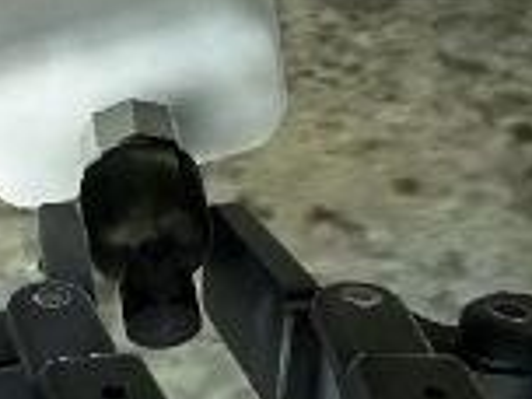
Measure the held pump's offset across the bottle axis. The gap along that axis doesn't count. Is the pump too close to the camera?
No.
